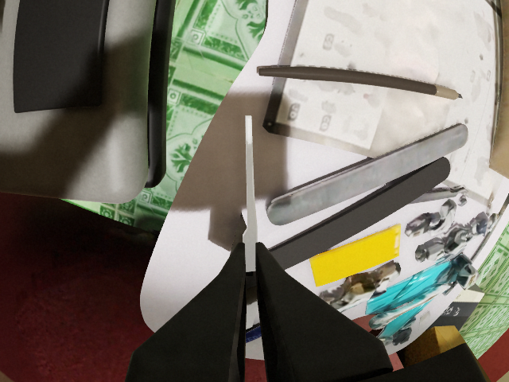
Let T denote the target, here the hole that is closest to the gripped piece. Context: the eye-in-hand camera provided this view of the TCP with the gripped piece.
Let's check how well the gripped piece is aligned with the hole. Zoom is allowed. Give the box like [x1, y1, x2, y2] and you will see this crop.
[210, 200, 310, 300]
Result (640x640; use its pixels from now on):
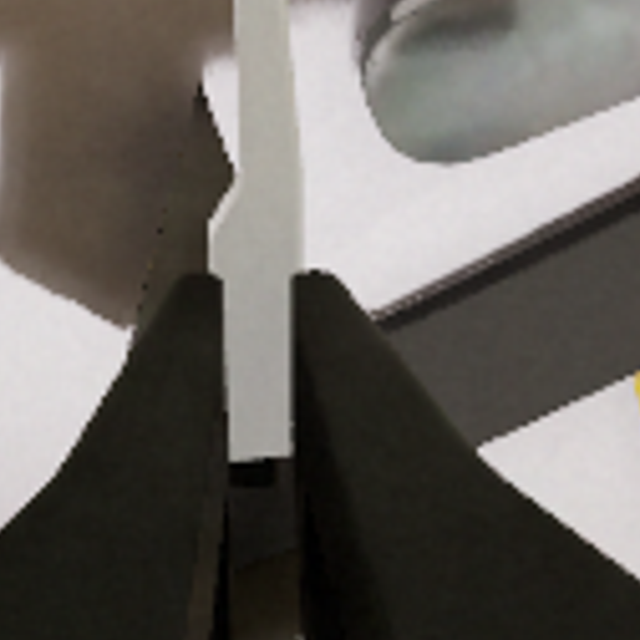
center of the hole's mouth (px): (229, 470)
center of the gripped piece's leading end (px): (260, 453)
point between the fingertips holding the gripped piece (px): (257, 337)
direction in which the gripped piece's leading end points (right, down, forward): [0.02, 0.89, 0.45]
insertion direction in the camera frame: [-0.18, 0.90, 0.39]
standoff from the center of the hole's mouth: 0.3 cm
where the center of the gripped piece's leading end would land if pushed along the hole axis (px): (254, 479)
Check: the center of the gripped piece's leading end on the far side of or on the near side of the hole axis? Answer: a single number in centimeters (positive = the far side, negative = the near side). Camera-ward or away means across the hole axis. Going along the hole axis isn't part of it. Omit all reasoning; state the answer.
0.0
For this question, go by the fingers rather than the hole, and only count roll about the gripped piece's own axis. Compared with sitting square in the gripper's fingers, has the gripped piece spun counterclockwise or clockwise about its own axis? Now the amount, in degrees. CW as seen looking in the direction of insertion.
counterclockwise, 5°
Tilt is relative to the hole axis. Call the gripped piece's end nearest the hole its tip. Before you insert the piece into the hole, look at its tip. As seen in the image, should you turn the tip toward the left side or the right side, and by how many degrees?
The left side, 11 degrees
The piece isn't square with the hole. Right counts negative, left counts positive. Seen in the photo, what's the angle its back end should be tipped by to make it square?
-11°
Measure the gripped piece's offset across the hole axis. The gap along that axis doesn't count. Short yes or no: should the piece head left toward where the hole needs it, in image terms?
Yes
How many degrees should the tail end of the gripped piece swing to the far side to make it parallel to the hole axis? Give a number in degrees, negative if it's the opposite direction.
5
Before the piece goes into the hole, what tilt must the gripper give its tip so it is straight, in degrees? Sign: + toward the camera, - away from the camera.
+5°
